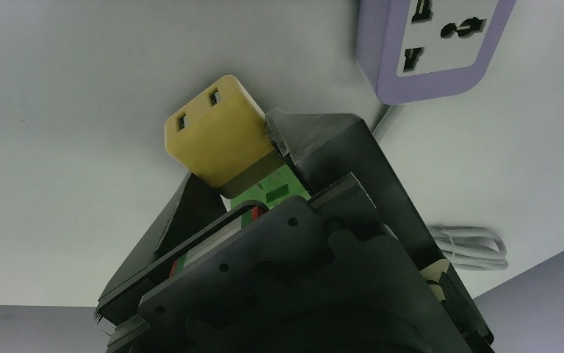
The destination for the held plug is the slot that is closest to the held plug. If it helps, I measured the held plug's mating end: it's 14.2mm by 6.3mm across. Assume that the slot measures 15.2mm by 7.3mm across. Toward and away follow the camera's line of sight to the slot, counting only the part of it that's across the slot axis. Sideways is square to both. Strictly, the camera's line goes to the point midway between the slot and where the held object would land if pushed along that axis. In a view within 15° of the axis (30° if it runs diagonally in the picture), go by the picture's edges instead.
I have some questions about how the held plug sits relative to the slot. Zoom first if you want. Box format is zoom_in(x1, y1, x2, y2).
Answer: zoom_in(200, 110, 320, 230)
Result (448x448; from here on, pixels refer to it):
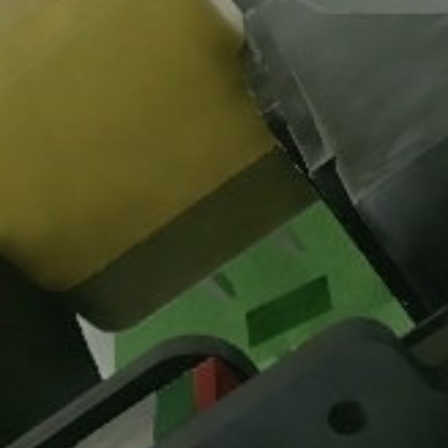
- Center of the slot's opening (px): [287, 311]
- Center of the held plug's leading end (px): [265, 271]
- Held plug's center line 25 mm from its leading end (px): [171, 177]
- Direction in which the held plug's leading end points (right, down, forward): [0.49, 0.53, 0.69]
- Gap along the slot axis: 8.8 mm
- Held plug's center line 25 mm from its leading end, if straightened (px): [170, 176]
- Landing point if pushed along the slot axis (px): [294, 301]

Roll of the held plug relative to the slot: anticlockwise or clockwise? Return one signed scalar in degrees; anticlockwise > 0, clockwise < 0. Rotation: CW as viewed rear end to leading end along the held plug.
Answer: 11

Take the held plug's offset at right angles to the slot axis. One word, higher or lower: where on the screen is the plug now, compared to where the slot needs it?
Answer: higher

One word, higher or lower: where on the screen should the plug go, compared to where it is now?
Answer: lower

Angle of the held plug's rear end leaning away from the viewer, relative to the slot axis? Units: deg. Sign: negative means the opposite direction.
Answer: -1
